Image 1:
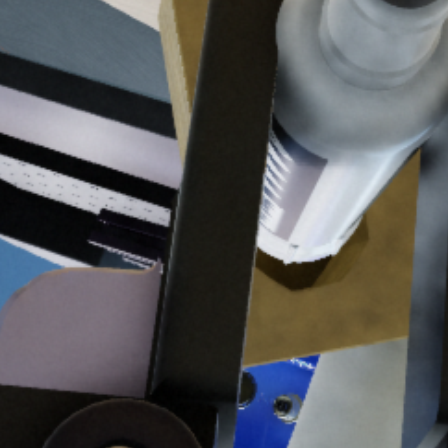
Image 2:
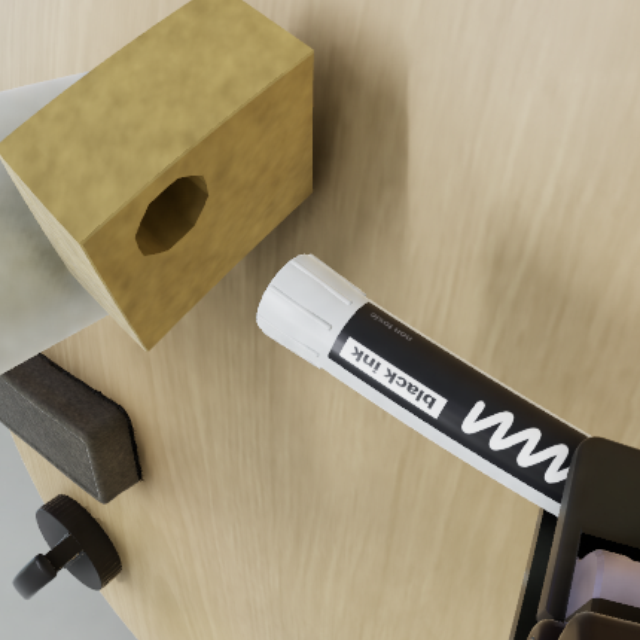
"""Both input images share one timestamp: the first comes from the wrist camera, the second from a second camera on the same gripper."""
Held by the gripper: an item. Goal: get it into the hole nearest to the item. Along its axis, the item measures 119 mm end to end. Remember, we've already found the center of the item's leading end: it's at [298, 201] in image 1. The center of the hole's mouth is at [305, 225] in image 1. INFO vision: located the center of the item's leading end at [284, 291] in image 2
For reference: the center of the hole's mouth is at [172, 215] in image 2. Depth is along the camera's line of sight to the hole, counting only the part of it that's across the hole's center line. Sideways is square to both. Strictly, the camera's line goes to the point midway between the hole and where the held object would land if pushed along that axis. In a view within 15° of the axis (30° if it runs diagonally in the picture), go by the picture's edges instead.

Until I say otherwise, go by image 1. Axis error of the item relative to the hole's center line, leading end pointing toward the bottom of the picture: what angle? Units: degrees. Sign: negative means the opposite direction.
2.8
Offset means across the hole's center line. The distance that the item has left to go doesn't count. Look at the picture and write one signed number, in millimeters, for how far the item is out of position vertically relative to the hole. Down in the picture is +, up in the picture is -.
-1.0 mm
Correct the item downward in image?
Yes
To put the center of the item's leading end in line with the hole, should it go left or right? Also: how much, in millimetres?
Right, 6.6 mm
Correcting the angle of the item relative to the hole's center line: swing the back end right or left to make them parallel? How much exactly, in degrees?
Right, 4.7°
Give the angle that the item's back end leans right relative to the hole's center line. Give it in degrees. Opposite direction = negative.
-4.7
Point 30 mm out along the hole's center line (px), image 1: [334, 211]
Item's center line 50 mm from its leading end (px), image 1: [328, 137]
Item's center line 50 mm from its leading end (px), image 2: [482, 421]
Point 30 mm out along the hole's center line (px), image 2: [261, 294]
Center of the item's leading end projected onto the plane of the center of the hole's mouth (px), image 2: [174, 195]
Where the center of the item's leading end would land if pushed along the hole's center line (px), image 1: [268, 219]
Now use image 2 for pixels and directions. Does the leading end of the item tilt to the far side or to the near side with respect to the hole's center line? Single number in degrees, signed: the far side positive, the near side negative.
3.0
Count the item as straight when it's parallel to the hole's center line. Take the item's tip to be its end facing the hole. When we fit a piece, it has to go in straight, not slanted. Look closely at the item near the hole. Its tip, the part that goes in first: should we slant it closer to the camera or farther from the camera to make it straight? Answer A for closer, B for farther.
A
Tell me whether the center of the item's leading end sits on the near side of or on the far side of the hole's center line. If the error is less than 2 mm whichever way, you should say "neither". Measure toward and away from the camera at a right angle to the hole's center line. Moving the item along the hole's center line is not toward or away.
Near side
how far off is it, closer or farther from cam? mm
closer, 5.5 mm
